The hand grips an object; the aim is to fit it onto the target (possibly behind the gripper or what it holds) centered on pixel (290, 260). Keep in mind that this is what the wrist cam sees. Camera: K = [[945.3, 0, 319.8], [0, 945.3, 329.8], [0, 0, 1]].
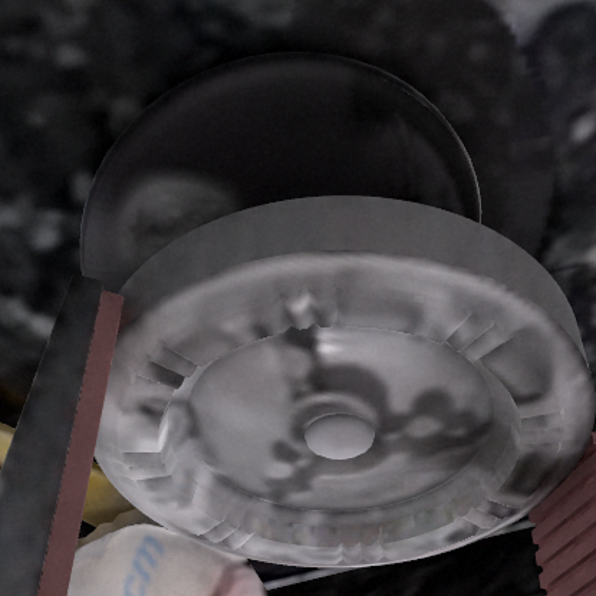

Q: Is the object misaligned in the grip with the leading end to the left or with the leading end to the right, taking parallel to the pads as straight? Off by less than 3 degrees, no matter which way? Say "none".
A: none
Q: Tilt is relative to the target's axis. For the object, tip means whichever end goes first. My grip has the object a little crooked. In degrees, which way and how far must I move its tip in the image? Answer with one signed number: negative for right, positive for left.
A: 13°
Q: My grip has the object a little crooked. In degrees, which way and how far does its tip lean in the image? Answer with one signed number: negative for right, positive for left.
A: -13°
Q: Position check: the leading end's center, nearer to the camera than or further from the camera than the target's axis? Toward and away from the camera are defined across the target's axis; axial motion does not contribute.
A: Further
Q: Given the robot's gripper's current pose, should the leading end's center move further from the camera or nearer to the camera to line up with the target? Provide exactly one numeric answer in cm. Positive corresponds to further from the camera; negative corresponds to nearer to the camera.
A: -1.3
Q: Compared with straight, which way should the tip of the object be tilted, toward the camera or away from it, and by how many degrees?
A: Away from the camera, 7°
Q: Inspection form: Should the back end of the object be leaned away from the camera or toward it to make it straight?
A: The back end should be leaned 7° toward the camera.
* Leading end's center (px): (338,382)
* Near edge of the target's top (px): (227,76)
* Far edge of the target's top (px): (338,403)
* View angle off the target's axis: 33 degrees
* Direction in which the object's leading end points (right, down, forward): [-0.01, -0.72, 0.69]
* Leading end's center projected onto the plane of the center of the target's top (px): (314,314)
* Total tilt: 15 degrees
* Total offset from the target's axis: 1.3 cm
